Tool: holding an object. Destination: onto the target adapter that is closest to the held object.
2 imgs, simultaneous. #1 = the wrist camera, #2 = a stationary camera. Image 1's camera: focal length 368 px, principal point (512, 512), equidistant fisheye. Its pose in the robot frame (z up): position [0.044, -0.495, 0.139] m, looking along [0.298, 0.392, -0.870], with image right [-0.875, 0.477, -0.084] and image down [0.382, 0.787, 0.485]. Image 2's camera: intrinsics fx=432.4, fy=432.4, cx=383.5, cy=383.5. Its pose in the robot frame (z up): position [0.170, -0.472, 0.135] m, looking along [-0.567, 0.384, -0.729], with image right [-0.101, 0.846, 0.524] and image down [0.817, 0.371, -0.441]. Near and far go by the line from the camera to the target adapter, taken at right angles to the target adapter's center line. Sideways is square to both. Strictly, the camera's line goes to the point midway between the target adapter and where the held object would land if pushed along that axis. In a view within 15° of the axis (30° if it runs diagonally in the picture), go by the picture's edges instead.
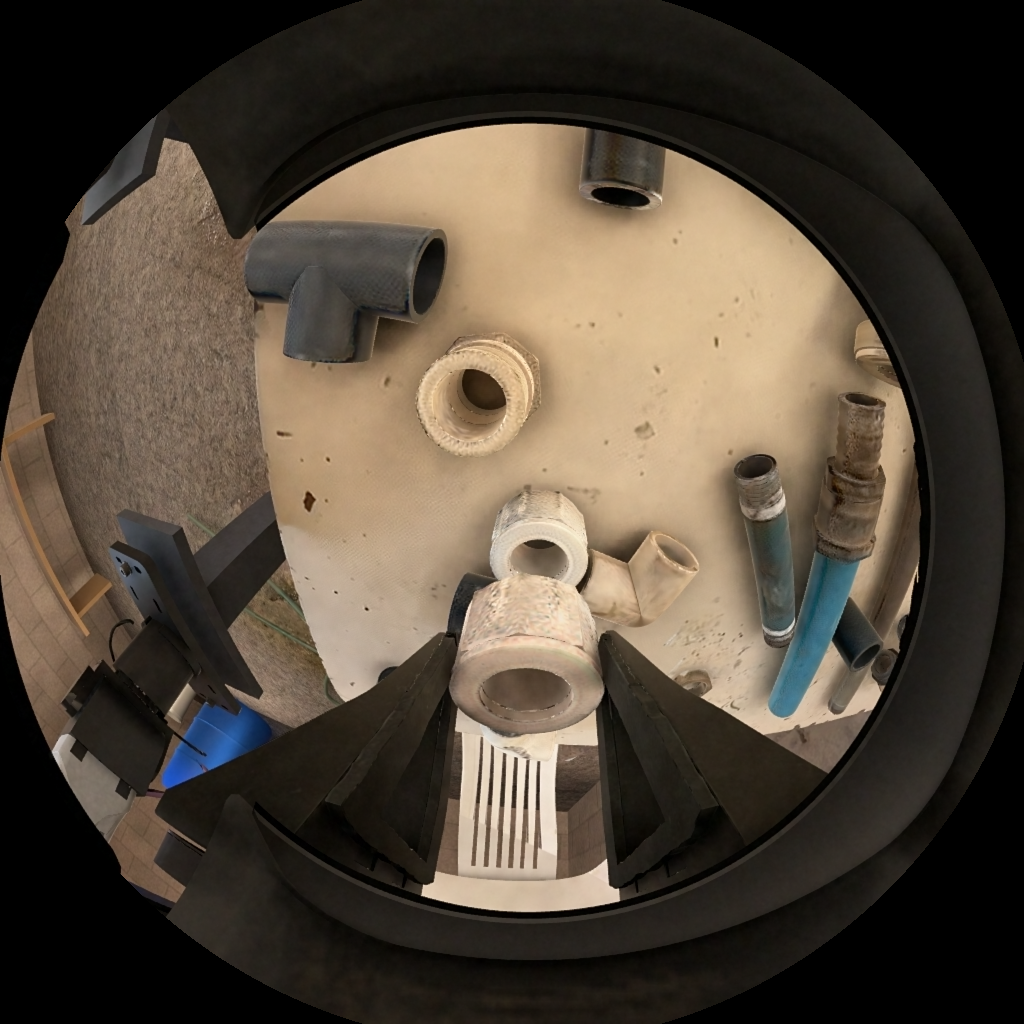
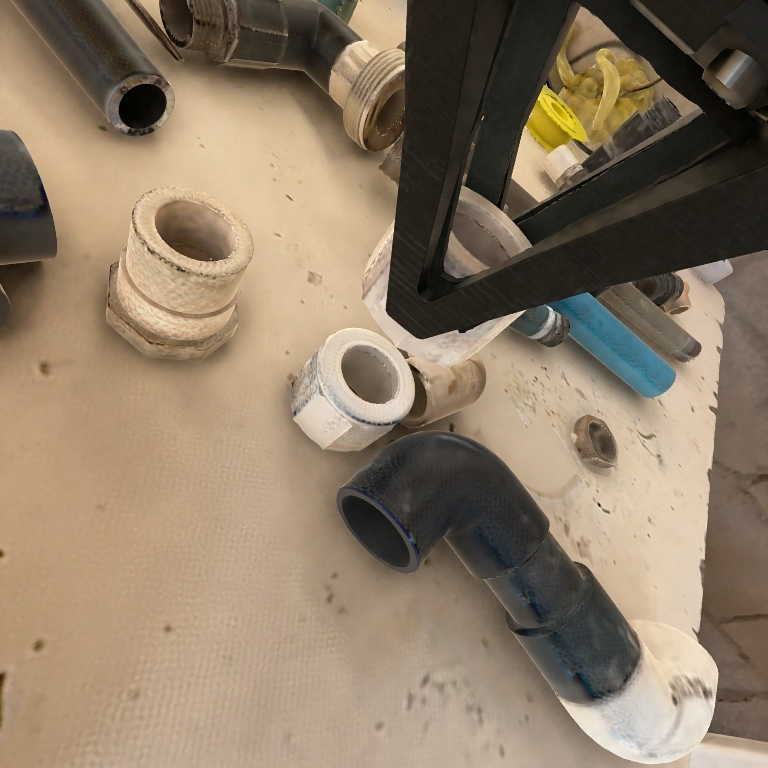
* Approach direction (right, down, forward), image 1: [0.08, -0.49, 0.87]

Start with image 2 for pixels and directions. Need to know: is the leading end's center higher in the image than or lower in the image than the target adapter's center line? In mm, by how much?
Higher, 3.8 mm

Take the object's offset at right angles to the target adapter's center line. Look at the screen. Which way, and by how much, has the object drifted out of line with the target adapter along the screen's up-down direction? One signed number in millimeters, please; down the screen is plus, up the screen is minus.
-3.8 mm
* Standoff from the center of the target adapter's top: 35.7 mm
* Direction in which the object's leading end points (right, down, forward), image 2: [-0.49, 0.50, 0.71]
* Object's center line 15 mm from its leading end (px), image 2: (454, 271)
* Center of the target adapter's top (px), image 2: (370, 373)
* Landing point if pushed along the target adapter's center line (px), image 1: (533, 555)

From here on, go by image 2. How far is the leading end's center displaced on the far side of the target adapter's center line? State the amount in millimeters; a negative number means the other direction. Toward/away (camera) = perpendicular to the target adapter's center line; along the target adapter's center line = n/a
-2.2
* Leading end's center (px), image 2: (422, 308)
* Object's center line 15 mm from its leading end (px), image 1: (527, 662)
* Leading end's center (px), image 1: (528, 625)
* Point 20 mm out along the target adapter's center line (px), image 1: (536, 599)
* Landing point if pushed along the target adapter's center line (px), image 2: (359, 368)
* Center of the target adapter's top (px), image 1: (538, 564)
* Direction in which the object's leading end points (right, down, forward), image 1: [0.06, -0.43, 0.90]
